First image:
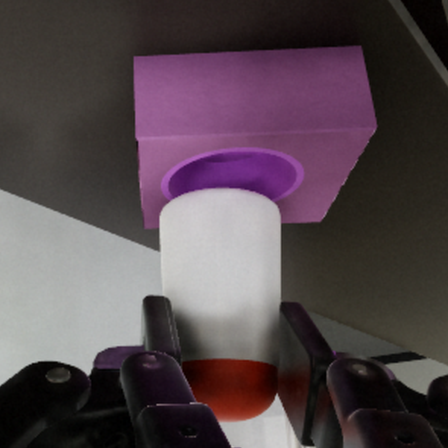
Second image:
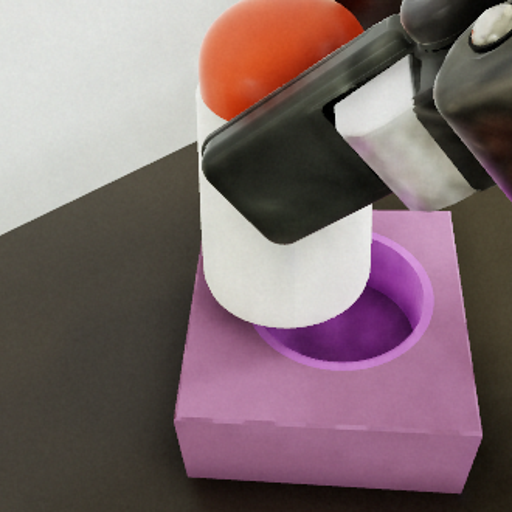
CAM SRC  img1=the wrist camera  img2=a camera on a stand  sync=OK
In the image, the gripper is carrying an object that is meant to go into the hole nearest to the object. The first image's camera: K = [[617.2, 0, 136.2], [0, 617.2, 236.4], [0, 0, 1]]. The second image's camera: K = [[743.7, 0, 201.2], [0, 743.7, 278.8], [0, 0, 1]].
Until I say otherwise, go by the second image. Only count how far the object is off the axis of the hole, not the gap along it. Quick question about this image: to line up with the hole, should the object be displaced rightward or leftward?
It should be displaced rightward.
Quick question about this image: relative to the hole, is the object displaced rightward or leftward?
It's displaced leftward.
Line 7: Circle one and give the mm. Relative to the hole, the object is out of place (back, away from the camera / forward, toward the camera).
Back, away from the camera, 2.9 mm
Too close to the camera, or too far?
Too far.
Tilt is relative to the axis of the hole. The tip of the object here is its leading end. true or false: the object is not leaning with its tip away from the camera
true
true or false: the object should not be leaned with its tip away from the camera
false
